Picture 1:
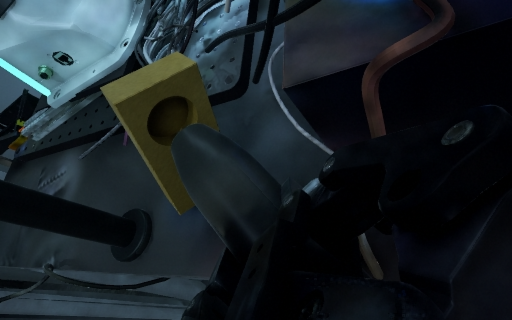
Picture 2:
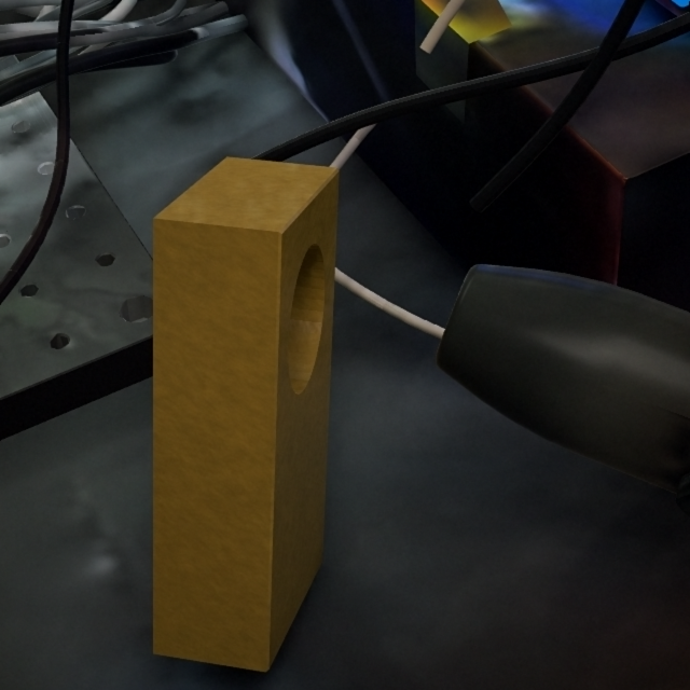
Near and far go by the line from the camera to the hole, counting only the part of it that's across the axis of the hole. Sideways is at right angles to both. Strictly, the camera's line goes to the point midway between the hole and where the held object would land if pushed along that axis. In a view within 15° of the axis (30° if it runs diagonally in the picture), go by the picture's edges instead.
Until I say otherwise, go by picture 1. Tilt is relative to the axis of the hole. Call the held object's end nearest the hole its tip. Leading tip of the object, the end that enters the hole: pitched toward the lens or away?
Toward the lens
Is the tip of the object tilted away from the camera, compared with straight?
No
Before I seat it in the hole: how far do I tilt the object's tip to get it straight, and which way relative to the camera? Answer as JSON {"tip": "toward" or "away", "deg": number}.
{"tip": "away", "deg": 15}
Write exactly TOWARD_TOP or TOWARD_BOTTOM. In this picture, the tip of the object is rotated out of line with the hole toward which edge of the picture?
TOWARD_TOP
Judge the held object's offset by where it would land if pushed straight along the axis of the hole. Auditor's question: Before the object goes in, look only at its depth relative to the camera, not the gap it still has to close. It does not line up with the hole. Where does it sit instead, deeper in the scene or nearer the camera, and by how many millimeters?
Nearer the camera, 8 mm
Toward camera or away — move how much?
8 mm away from the camera.
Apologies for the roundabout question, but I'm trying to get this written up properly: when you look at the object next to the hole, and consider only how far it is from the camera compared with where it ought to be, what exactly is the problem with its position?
It's too close to the camera
